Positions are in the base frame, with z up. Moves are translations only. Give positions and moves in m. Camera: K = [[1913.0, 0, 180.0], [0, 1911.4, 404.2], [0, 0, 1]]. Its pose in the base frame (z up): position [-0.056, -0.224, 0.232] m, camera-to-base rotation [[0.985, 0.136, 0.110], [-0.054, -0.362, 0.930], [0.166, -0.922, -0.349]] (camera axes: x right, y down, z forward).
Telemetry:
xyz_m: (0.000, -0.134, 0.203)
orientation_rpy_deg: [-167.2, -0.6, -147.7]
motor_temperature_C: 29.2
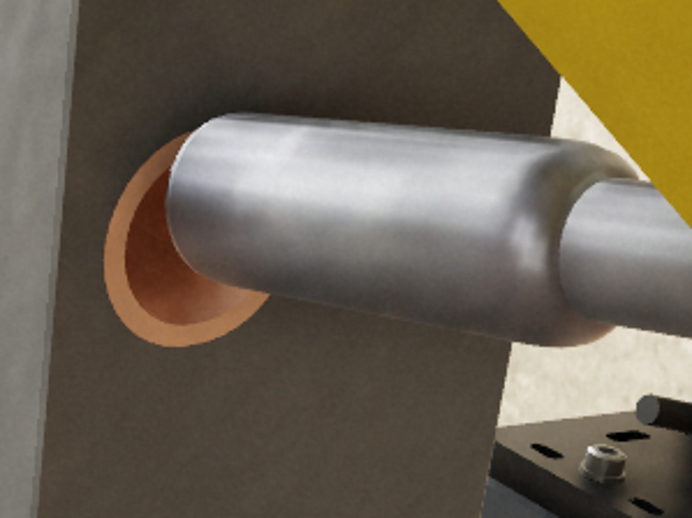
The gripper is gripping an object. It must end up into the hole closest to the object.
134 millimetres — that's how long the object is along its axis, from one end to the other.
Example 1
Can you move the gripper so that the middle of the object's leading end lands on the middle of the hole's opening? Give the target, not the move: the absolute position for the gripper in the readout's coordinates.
(-0.001, -0.132, 0.199)

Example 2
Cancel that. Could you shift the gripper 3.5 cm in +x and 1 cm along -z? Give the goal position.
(0.035, -0.134, 0.193)
